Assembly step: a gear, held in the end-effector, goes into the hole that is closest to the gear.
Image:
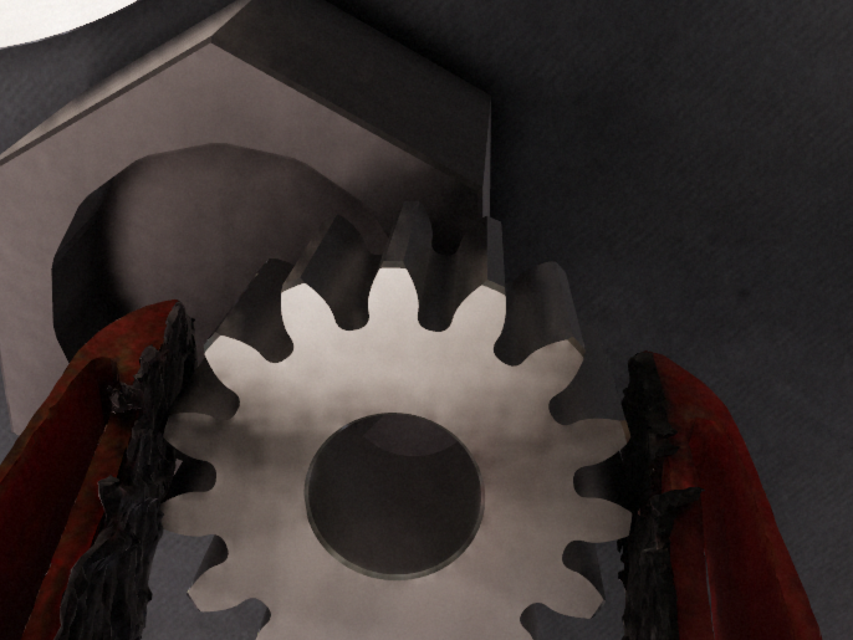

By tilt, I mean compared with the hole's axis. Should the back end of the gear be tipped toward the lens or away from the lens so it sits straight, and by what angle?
Away from the lens, 9°
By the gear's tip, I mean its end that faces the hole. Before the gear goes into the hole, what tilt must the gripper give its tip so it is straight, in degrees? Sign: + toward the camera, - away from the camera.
+9°
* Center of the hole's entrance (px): (233, 318)
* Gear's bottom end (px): (412, 389)
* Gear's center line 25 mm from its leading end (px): (394, 496)
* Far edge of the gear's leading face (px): (351, 556)
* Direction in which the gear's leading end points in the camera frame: [0.02, -0.20, 0.98]
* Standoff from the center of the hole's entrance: 13 mm
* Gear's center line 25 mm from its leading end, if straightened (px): (387, 537)
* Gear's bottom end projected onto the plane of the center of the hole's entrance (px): (422, 335)
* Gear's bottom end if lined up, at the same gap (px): (205, 371)
